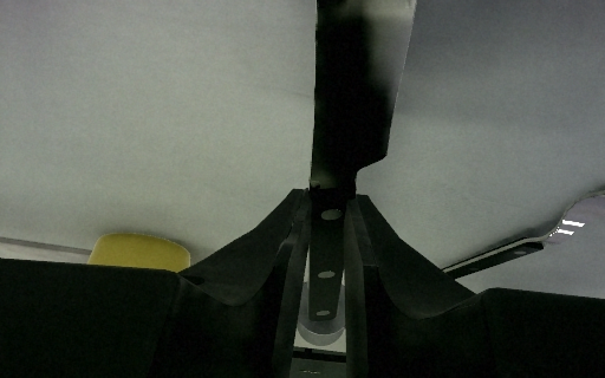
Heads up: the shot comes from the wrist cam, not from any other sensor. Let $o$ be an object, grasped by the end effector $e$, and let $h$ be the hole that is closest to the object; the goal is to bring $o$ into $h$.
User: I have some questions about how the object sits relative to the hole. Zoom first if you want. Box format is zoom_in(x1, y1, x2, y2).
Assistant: zoom_in(280, 240, 400, 360)
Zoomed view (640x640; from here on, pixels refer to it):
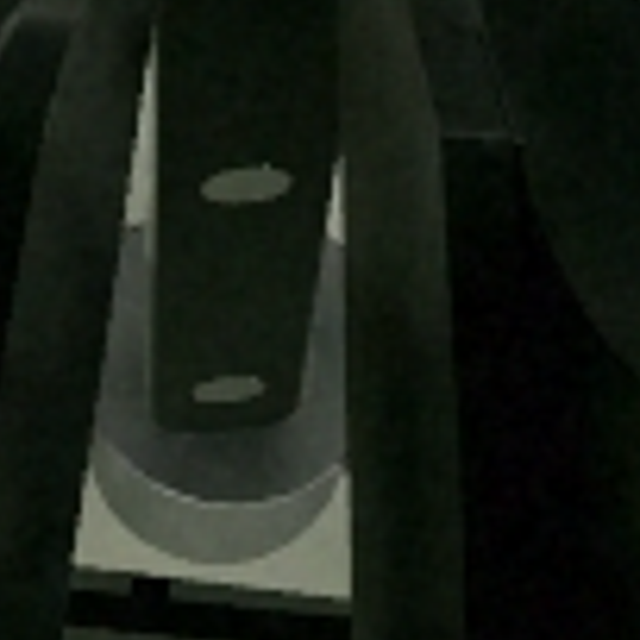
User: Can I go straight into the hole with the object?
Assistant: Not yet. Tilt the object's tail end 8.1° down in the image, pivoting on its leading end. Turn it 10.8° clockwise, as seen from its tail end. Move the object 1.2 mm right and 5.8 mm up in the image. Then push it straight in.
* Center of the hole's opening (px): (230, 347)
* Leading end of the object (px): (220, 406)
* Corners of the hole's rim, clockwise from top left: (150, 294), (318, 310), (313, 401), (142, 385)
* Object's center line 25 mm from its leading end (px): (228, 311)
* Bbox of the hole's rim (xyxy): [142, 294, 318, 401]
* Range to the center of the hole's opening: 24.6 cm
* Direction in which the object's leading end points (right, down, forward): [0.01, 0.53, 0.85]
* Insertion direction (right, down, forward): [0.00, 0.41, 0.91]
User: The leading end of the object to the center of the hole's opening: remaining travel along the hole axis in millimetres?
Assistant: Can't tell exactly when looking along the axis: roughly 0 to 13 mm. A look from the side would settle it.
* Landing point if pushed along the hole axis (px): (219, 411)
